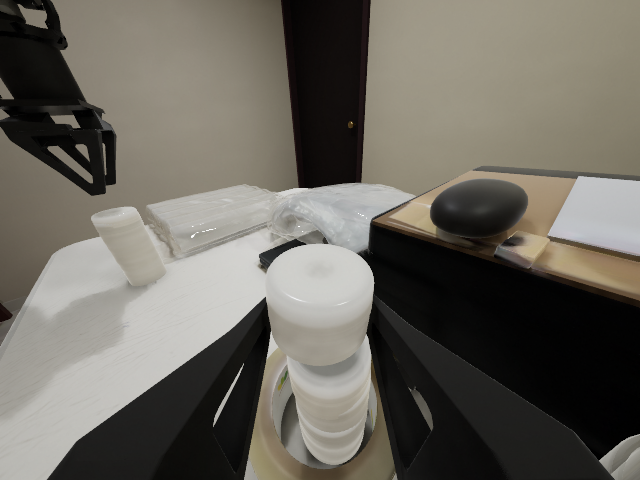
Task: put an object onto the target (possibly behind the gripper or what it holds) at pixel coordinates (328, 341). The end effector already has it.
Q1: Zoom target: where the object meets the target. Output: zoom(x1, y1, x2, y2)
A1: zoom(240, 270, 420, 450)
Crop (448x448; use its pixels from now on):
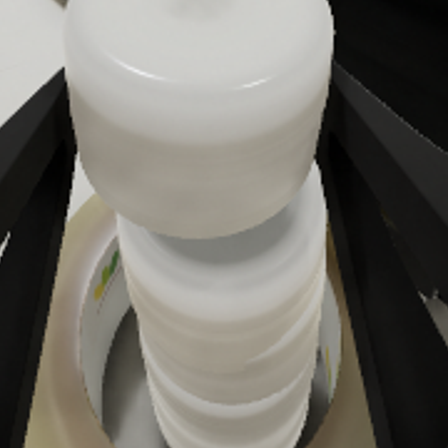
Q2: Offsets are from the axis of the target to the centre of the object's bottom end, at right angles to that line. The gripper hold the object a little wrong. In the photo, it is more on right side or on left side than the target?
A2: Left side
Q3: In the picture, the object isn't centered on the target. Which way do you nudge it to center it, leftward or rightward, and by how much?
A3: Rightward, 4.7 mm
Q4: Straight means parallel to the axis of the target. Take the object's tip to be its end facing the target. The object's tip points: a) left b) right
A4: a
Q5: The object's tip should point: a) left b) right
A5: b
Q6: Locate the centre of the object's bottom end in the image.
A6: x=196, y=117
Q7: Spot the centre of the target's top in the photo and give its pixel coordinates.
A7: x=219, y=179
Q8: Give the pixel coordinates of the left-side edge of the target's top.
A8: x=119, y=184
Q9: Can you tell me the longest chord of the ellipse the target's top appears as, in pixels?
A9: 201 px
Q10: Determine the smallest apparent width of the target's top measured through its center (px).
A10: 185 px
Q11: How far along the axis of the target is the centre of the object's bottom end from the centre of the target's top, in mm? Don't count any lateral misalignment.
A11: 22.3 mm
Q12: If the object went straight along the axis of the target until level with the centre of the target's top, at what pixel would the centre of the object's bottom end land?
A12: x=201, y=179
